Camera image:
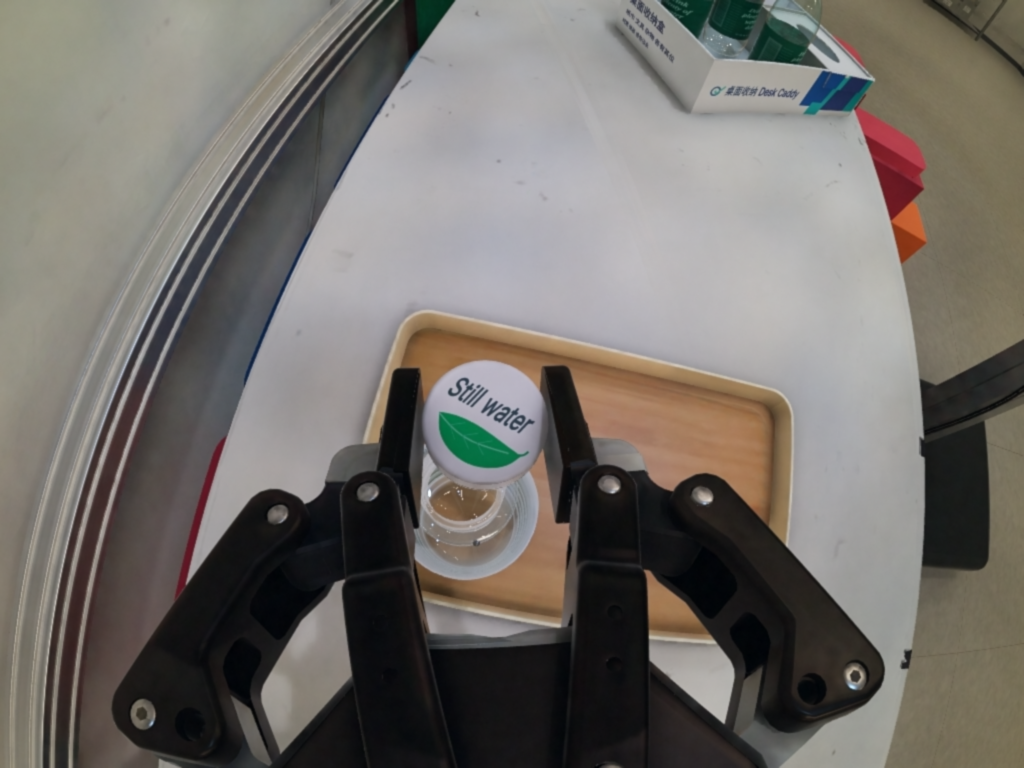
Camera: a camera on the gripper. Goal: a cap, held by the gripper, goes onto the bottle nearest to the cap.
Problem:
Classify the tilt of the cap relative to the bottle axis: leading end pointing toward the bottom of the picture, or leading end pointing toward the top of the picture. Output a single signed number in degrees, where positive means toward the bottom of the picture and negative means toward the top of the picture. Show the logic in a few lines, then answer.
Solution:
Leading end at [484, 431]
10 mm back along its center line: [484, 424]
If it were straight, that would be at [485, 421]
The difference has a component of 2.6 px toward the bottom of the picture
At about 3.77 px/mm, that's 2.6 / 3.77 = 0.7 mm
Its rear end leans asin(0.7 / 10) = 4° that way, so its leading end points toward the top of the picture
=> -4
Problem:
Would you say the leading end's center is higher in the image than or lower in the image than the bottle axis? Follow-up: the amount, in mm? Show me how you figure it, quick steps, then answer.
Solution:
Leading end at [484, 431], bottle at [460, 483]
Gap along the axis ≈ 5.6 mm
Pushed straight on, it lands at [483, 435]
Its miss has a component of 47.6 px toward the top of the picture
Scale that way ≈ 3.46 px/mm
Offset = 47.6 / 3.46 = 13.8 mm
=> higher, 13.8 mm
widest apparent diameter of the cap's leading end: 118 px
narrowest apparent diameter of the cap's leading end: 116 px
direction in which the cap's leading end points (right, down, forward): [-0.07, 0.27, 0.96]
